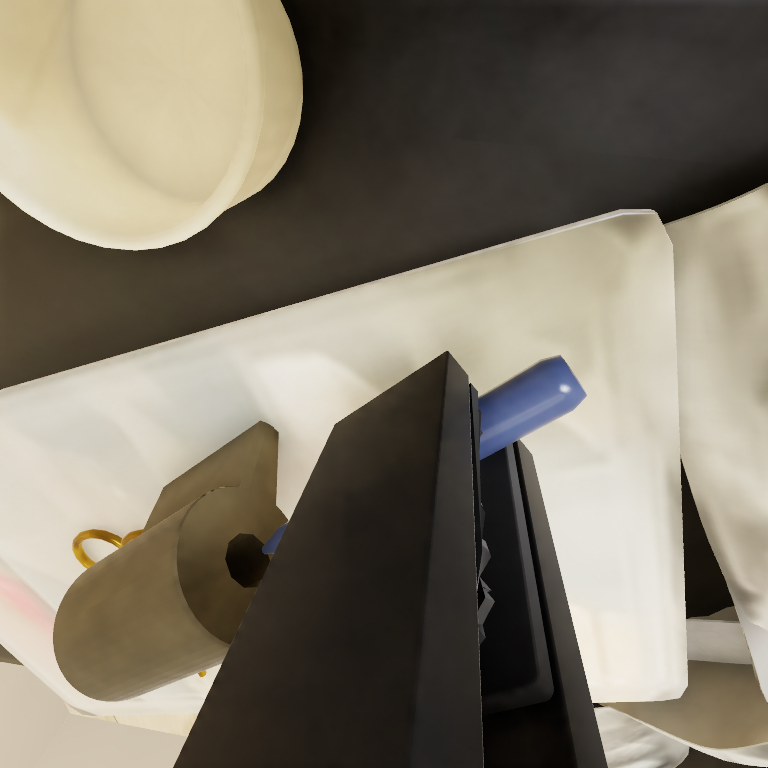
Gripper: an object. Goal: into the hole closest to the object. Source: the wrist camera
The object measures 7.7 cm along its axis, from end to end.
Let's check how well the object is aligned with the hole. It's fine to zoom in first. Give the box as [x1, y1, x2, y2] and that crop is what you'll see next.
[200, 480, 330, 610]
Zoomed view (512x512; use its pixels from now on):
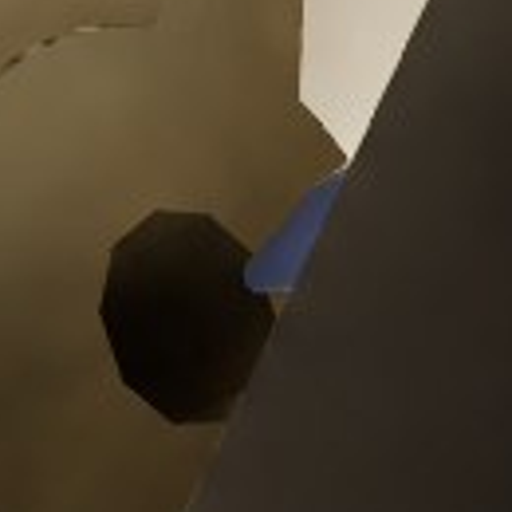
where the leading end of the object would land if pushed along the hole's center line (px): (234, 287)
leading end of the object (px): (256, 276)
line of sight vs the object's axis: 44°
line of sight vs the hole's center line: 43°
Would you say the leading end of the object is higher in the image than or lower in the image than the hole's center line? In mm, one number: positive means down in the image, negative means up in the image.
-0.2
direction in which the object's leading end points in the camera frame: [-0.76, 0.52, 0.39]
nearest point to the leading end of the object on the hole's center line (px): (214, 302)
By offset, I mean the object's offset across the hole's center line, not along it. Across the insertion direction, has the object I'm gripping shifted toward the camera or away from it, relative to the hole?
It has shifted away from the camera.
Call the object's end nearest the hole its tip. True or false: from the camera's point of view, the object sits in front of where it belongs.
False
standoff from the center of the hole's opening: 2.0 mm
